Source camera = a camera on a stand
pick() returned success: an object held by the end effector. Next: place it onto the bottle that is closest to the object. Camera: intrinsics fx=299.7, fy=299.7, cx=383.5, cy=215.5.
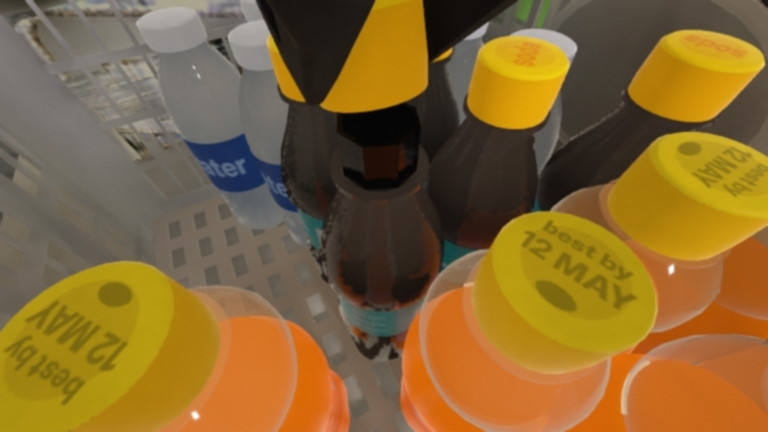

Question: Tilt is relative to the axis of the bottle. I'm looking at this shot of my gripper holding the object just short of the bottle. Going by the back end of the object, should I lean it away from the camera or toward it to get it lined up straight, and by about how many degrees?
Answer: Toward the camera, 13°

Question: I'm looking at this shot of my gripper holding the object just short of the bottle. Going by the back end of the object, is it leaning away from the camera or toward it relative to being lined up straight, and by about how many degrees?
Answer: Away from the camera, 13°

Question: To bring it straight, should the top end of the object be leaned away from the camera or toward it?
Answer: Lean it 13 degrees toward the camera.

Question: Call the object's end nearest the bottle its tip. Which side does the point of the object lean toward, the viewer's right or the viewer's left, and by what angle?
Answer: The viewer's right, 8°

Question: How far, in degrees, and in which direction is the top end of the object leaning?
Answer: 8° to the left

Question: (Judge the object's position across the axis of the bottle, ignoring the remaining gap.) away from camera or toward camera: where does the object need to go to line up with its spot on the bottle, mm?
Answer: toward camera, 3 mm

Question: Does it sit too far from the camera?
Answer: Yes.

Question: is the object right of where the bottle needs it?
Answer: no

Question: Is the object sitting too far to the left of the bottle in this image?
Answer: Yes

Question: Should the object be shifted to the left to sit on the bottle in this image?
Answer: No
